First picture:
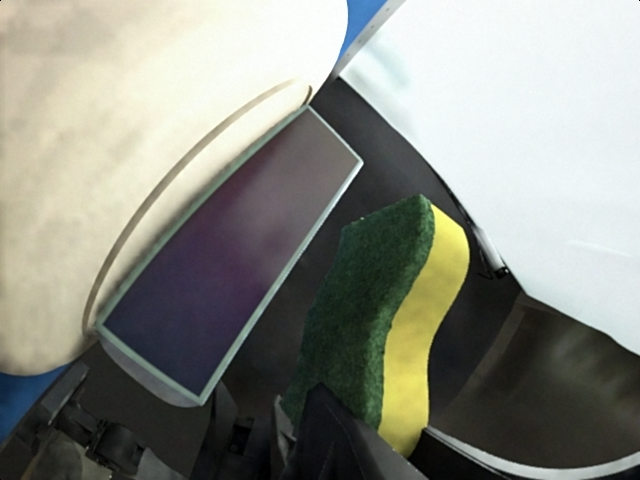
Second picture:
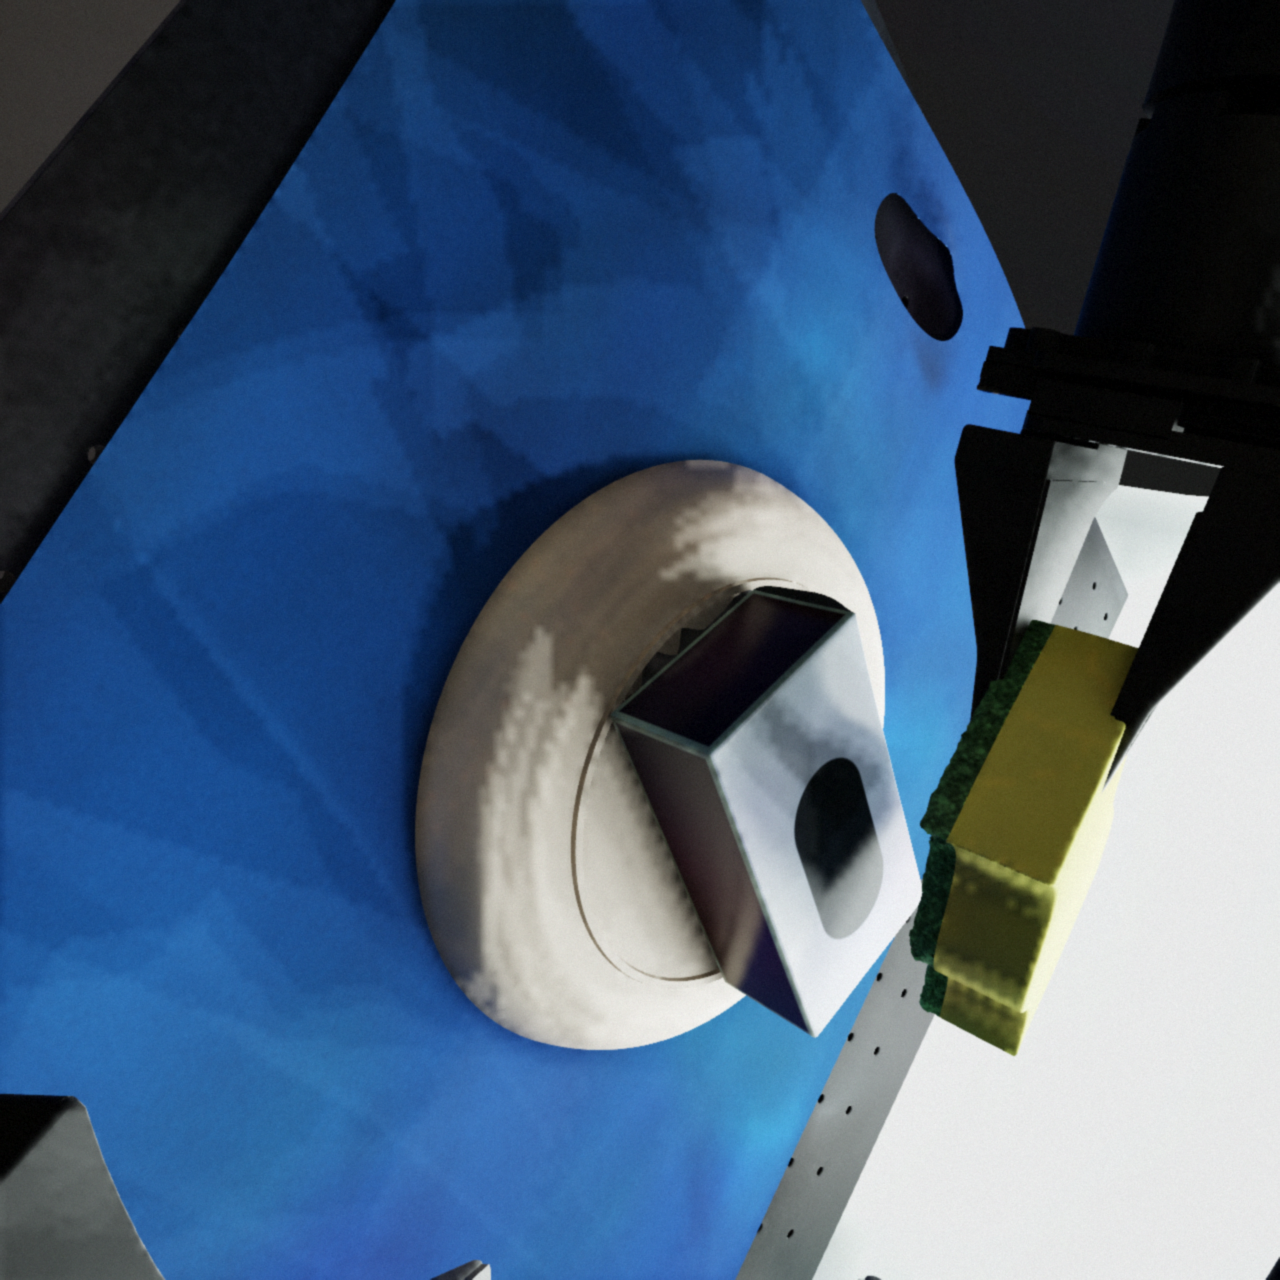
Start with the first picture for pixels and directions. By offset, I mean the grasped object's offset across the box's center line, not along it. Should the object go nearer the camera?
No
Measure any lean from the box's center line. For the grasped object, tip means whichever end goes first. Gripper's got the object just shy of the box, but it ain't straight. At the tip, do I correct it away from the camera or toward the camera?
Toward
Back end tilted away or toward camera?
toward
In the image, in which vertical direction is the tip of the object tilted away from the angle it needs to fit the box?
Down
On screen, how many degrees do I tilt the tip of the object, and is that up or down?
15.1°, up
